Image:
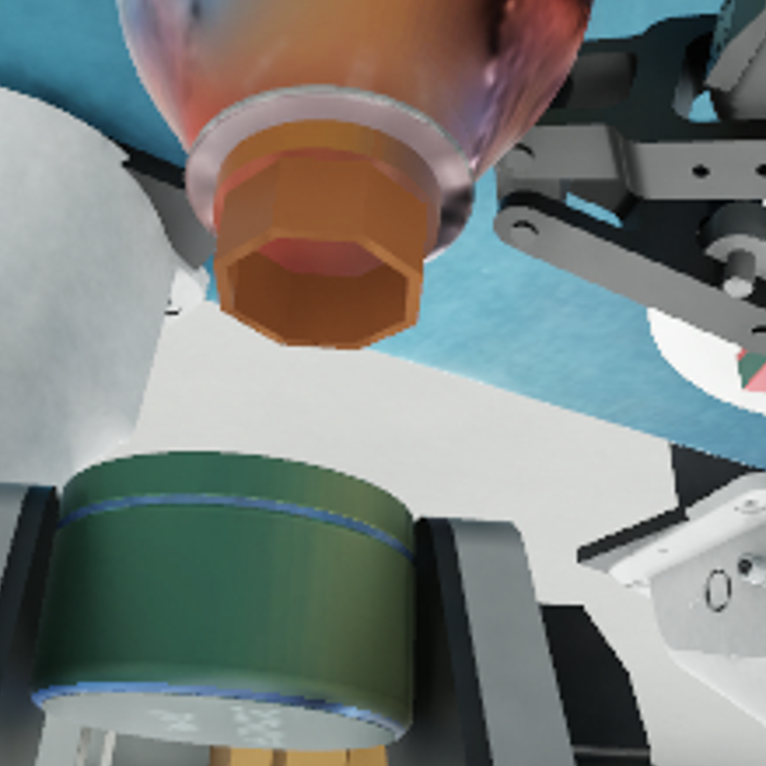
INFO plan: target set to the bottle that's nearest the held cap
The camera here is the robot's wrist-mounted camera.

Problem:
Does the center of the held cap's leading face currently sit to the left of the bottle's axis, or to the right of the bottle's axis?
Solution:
left

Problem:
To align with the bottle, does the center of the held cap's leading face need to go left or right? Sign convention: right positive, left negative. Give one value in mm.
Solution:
4.9

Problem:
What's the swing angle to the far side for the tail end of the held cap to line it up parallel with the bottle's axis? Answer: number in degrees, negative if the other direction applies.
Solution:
-4

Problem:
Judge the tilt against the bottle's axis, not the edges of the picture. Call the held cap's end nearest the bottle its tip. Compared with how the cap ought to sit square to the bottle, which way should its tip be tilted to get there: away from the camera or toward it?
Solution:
Away from the camera

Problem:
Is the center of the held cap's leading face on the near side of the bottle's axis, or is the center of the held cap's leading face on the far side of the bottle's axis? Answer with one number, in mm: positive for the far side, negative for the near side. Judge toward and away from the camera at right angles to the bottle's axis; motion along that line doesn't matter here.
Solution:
-9.9

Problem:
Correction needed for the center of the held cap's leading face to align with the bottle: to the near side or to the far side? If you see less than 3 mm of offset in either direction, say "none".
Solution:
far side
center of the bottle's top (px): (316, 294)
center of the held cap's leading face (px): (238, 515)
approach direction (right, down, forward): [0.10, -0.80, 0.58]
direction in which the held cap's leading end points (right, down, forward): [0.08, -0.85, 0.52]
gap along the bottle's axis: 29.3 mm
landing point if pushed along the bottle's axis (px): (275, 232)
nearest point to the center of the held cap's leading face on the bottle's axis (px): (291, 565)
